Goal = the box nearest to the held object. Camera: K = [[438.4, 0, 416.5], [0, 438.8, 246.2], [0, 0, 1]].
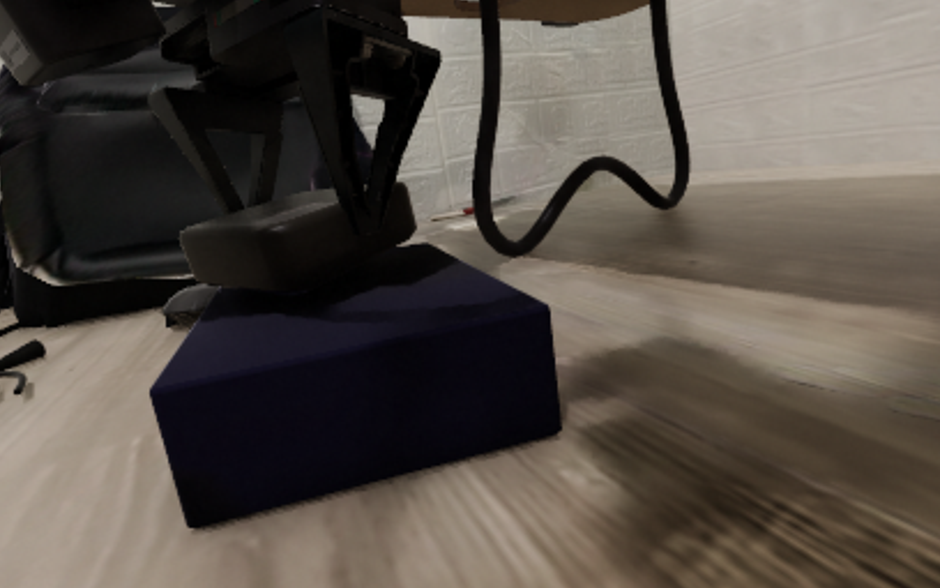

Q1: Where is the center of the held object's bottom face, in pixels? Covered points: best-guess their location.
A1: [310, 260]
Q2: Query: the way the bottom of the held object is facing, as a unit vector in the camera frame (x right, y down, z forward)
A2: [0.20, 0.94, 0.26]
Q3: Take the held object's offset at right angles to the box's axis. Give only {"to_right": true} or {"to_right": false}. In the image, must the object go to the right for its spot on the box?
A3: {"to_right": true}
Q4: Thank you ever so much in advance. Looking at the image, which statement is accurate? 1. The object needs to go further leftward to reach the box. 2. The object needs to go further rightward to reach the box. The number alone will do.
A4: 2
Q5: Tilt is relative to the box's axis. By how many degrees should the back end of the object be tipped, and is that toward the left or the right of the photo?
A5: 4°, toward the right.
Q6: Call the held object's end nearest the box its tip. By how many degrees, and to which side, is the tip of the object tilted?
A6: 4° to the right
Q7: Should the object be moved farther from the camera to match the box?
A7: No
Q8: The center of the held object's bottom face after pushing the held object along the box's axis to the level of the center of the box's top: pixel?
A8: [314, 282]
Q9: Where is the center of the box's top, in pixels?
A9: [335, 285]
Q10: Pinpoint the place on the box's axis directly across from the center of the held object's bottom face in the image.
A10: [331, 261]
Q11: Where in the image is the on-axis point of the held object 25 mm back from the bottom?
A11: [296, 211]
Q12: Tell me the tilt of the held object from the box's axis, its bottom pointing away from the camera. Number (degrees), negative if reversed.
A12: 4
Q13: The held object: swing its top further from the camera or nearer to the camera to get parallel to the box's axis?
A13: further
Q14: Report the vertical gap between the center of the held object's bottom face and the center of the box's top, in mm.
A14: 12 mm
